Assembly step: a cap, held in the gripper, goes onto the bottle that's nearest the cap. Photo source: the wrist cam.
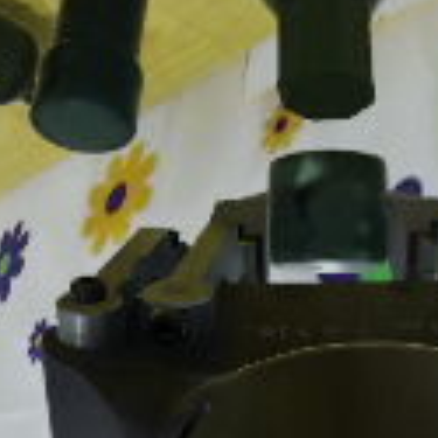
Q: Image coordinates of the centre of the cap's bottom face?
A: [327, 161]

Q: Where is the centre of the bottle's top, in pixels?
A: [327, 95]

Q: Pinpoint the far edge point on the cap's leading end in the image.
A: [328, 174]

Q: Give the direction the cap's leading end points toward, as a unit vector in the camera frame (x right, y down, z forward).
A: [0.01, -0.92, 0.40]

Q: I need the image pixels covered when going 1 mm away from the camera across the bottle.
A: 2.1

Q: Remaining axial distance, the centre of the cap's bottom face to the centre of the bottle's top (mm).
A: 10.8 mm

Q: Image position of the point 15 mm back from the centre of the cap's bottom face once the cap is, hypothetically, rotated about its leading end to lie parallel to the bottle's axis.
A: [328, 211]

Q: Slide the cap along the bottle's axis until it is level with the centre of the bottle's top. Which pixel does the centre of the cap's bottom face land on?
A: [326, 126]

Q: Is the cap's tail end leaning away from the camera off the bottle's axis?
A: yes

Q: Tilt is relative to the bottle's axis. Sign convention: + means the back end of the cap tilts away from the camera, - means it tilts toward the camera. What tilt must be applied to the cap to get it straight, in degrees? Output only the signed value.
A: -15

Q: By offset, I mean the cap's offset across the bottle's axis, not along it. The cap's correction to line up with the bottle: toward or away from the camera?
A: Toward

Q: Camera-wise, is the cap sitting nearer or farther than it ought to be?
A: farther
